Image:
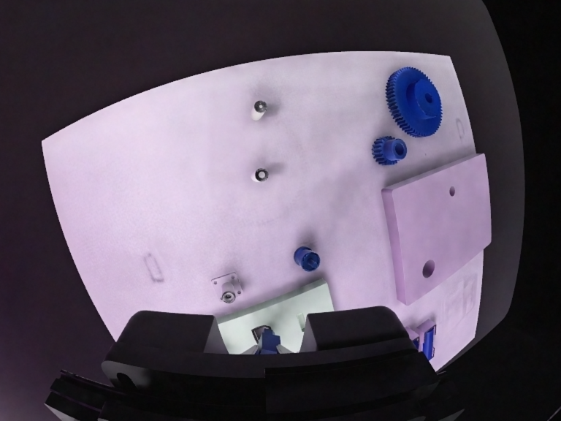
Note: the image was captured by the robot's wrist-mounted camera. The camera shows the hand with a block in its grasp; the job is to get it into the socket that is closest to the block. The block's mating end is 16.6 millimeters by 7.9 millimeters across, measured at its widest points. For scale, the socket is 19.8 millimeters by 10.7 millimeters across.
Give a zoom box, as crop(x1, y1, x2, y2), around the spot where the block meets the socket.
crop(230, 300, 330, 400)
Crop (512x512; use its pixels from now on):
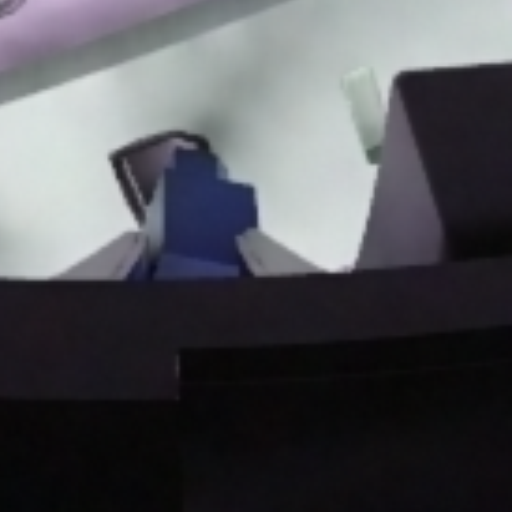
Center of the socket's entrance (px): [178, 196]
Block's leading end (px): [187, 198]
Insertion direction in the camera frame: [-0.25, -0.11, 0.96]
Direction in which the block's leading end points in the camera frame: [-0.06, -0.13, 0.99]
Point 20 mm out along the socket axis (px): [209, 281]
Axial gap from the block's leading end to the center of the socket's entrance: 5.1 mm
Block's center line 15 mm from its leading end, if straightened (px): [212, 263]
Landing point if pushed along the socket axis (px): [179, 178]
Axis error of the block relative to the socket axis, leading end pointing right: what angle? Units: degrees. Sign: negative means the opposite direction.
11
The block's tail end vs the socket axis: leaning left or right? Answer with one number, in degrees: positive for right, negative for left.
-11
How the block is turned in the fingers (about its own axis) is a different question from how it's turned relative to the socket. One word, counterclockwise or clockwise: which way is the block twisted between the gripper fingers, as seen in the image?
clockwise
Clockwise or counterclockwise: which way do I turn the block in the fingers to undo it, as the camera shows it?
counterclockwise
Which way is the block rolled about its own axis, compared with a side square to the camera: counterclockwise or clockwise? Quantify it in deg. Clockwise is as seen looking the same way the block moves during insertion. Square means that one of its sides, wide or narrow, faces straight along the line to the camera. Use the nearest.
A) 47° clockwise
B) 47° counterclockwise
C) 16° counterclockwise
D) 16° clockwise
D
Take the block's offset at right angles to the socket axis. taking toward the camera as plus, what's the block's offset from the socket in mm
+3.0 mm
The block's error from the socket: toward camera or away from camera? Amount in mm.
Toward camera, 3.0 mm.
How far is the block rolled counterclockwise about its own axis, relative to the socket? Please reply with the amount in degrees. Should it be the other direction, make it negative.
-33
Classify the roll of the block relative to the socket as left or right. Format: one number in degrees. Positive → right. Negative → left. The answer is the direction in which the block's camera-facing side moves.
33
